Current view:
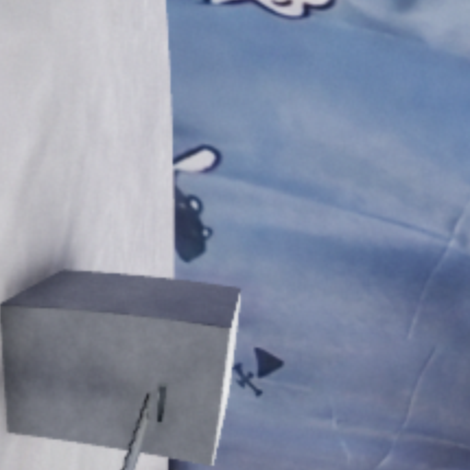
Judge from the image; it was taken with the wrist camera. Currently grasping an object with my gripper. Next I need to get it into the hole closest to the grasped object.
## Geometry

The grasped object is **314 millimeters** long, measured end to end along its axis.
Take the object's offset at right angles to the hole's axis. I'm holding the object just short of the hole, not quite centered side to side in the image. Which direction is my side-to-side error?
Leftward.
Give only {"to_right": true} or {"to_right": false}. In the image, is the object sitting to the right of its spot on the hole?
{"to_right": false}
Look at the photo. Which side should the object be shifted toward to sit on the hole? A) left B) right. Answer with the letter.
B
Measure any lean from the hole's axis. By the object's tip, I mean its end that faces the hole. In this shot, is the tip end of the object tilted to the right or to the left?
It's tilted to the left.
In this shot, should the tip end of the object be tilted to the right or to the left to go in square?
It should be tilted to the right.
